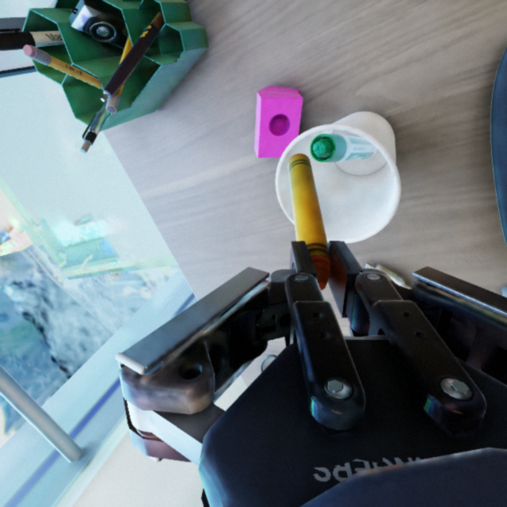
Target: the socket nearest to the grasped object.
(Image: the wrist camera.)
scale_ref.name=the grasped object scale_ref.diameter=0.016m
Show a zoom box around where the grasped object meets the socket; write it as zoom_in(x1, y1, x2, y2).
zoom_in(220, 90, 360, 230)
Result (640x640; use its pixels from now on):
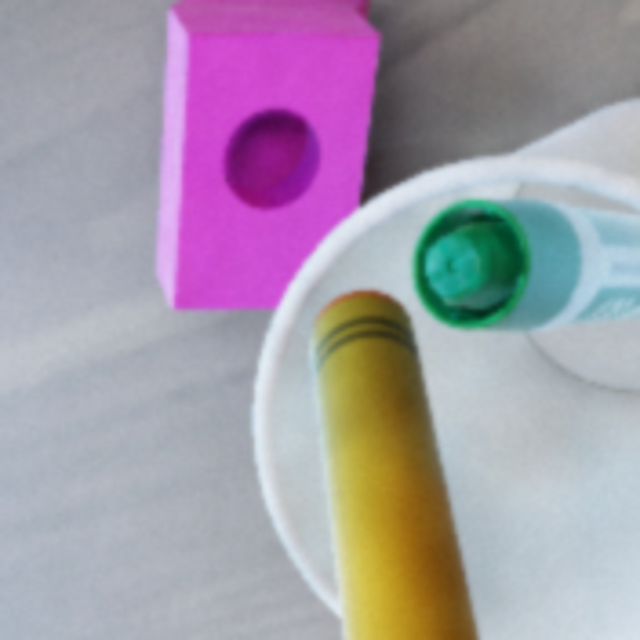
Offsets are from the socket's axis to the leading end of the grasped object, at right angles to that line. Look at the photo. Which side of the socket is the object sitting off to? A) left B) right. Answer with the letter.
A
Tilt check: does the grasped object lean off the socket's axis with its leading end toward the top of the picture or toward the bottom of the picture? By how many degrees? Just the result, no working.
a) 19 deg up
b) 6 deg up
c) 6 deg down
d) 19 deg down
b
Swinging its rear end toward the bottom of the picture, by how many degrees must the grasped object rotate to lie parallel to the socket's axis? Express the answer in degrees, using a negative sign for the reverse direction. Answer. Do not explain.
-6
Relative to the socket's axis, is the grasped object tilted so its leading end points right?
Yes
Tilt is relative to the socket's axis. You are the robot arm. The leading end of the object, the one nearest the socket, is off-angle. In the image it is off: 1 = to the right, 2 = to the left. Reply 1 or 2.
1
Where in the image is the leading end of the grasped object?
[361, 334]
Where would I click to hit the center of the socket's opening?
[272, 160]
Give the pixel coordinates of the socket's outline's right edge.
[320, 157]
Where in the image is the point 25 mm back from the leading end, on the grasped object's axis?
[375, 424]
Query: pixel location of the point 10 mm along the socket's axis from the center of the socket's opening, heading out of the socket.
[283, 177]
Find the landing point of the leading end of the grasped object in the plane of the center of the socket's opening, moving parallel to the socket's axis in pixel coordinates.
[256, 164]
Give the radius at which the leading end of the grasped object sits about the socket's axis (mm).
3
